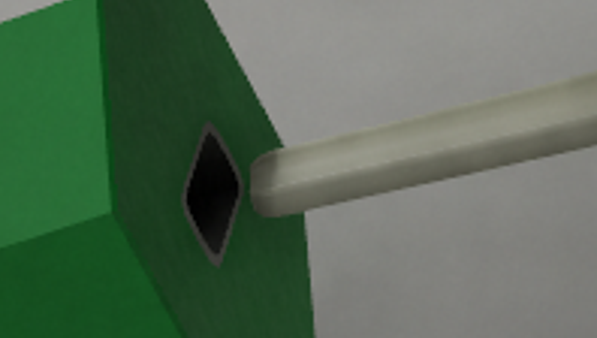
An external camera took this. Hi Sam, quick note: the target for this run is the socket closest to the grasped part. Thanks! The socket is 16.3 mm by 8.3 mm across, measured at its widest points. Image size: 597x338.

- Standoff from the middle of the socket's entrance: 4 mm
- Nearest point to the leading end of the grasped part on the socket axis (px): (245,182)
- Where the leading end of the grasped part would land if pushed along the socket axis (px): (219,199)
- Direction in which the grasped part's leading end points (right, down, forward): [-0.96, 0.23, 0.16]
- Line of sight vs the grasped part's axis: 83°
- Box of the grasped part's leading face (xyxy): [247, 158, 256, 219]
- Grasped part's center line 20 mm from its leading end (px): (426,147)
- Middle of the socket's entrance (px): (212,193)

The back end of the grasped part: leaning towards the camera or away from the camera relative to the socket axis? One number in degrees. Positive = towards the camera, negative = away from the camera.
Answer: -14
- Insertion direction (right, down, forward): [-0.87, 0.28, 0.39]
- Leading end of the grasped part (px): (252,189)

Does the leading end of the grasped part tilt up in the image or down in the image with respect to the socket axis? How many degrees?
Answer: 5° up

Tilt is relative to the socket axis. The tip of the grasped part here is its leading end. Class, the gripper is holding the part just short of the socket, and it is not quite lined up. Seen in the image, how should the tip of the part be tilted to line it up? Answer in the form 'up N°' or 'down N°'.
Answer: down 5°
